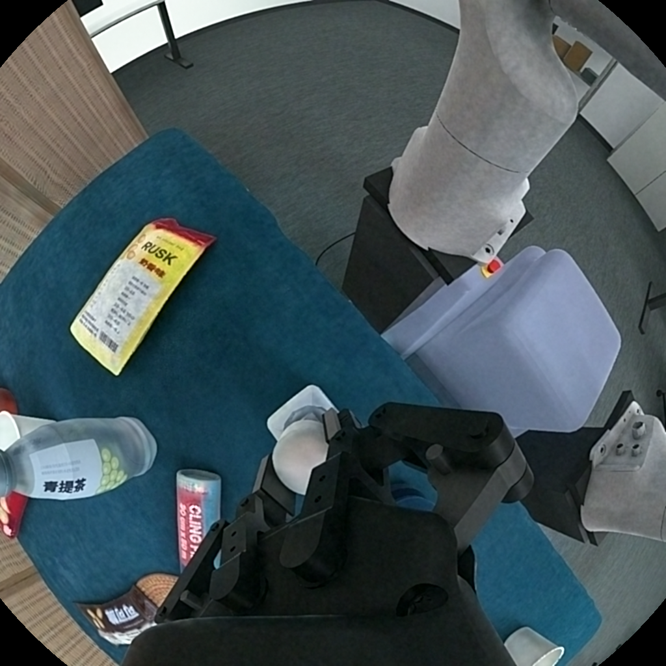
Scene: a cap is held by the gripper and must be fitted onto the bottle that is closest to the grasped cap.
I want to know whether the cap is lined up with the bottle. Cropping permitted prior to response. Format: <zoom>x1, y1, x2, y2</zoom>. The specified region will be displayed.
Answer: <zoom>240, 380, 400, 540</zoom>
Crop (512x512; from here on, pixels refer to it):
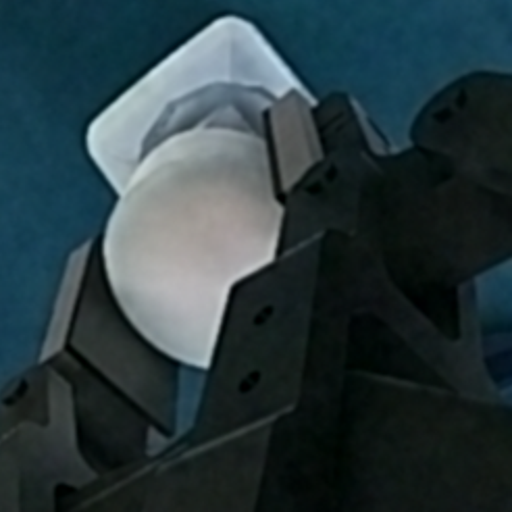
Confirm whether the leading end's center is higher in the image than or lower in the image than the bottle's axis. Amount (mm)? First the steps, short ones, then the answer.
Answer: Leading end at [223, 231], bottle at [229, 174]
Gap along the axis ≈ 6.0 mm
Pushed straight on, it lands at [224, 225]
Its miss has a component of 51.2 px down in the image
Scale that way ≈ 5.62 px/mm
Offset = 51.2 / 5.62 = 9.1 mm
Answer: 9.1 mm lower
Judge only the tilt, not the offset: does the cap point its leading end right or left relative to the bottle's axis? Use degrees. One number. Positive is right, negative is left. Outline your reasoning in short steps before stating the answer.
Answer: Leading end at [223, 231]
10 mm back along its center line: [217, 254]
If it were straight, that would be at [223, 243]
The difference has a component of 5.9 px left
At about 6.43 px/mm, that's 5.9 / 6.43 = 0.9 mm
Its back end leans asin(0.9 / 10) = 5° that way, so its leading end points right
Answer: 5
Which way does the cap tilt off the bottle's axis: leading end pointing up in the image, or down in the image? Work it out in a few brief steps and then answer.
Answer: Leading end at [223, 231]
10 mm back along its center line: [217, 254]
If it were straight, that would be at [223, 243]
The difference has a component of 11.4 px down in the image
At about 6.12 px/mm, that's 11.4 / 6.12 = 1.9 mm
Its back end leans asin(1.9 / 10) = 11° that way, so its leading end points up in the image
Answer: up
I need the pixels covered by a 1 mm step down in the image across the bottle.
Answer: 5.7
